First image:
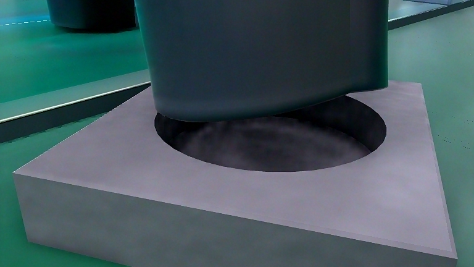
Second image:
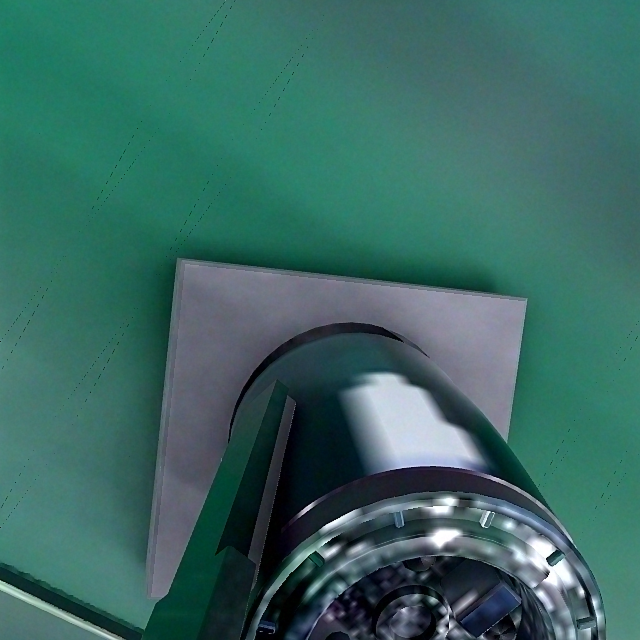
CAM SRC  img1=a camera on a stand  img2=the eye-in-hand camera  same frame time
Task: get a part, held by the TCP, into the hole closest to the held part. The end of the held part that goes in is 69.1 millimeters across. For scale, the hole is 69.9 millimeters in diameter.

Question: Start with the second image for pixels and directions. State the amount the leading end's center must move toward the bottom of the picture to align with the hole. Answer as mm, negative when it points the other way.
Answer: -0.2
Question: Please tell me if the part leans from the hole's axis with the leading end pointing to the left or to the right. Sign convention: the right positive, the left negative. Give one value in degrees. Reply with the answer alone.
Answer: 8
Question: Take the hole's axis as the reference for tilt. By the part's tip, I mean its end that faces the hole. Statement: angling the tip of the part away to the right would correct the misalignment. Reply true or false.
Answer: false
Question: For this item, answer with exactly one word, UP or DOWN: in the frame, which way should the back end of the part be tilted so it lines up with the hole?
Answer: UP
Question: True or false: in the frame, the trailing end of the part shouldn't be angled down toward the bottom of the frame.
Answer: True
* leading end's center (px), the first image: (269, 95)
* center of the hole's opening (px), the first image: (268, 116)
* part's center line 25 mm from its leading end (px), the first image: (261, 11)
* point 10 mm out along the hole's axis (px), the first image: (270, 85)
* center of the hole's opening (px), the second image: (346, 439)
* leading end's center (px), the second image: (350, 446)
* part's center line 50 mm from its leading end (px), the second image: (382, 540)
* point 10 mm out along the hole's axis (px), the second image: (356, 449)
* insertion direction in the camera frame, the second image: [-0.24, -0.11, 0.96]
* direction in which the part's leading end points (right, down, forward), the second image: [-0.11, -0.26, 0.96]
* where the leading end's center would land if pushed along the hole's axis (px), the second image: (344, 440)
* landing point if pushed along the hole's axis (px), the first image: (268, 115)
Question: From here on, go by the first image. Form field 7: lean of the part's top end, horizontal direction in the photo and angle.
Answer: Left, 8°
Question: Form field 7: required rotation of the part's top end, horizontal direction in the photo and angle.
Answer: Right, 8°
